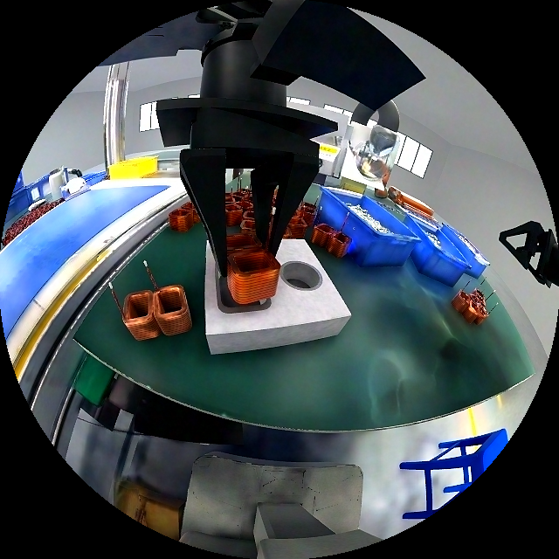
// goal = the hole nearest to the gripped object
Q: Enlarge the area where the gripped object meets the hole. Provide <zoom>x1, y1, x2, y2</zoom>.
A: <zoom>140, 180, 330, 370</zoom>
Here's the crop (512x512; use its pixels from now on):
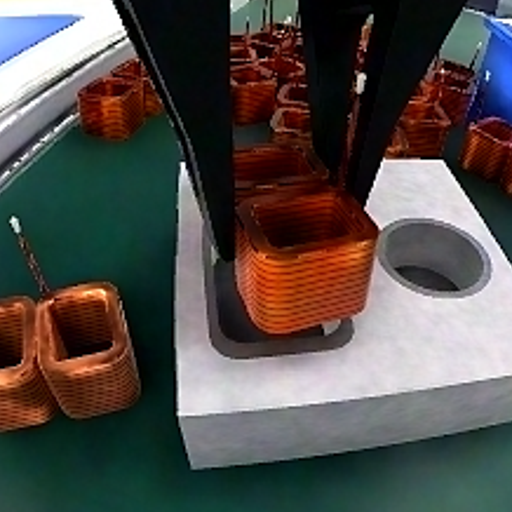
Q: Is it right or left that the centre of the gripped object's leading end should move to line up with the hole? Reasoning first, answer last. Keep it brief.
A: Bottom at [282, 259], hole at [269, 263]
Gap along the axis ≈ 4.4 mm
Pushed straight in, it lands at [281, 271]
Its miss has a component of 12.6 px right
Scale that way ≈ 3.56 px/mm
Offset = 12.6 / 3.56 = 3.5 mm
Answer: left
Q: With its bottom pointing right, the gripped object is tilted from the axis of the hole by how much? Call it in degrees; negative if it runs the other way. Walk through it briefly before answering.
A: Bottom at [282, 259]
50 mm back along its center line: [292, 82]
If it were straight, that would be at [297, 88]
The difference has a component of 5.8 px left
At about 4.55 px/mm, that's 5.8 / 4.55 = 1.3 mm
Its top leans asin(1.3 / 50) = 1° that way, so its bottom points right
Answer: 1
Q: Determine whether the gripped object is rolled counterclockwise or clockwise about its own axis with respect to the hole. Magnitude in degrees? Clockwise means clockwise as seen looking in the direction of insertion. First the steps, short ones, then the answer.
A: Across its bottom, its midline runs from [228, 270] to [332, 250]
Matched to the hole, that would run from [226, 263] to [336, 256]
So it's rolled about 11° counterclockwise
Answer: counterclockwise, 11 degrees
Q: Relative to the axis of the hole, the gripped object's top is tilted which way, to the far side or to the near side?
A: far side
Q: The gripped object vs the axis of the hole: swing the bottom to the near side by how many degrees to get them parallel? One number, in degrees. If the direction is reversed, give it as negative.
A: -4
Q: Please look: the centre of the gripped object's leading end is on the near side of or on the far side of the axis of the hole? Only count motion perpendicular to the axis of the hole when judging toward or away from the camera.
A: near side
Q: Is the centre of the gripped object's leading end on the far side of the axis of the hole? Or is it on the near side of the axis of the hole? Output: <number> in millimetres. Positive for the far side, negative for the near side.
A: -2.9
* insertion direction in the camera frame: [-0.17, 0.73, 0.66]
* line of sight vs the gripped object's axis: 52 degrees
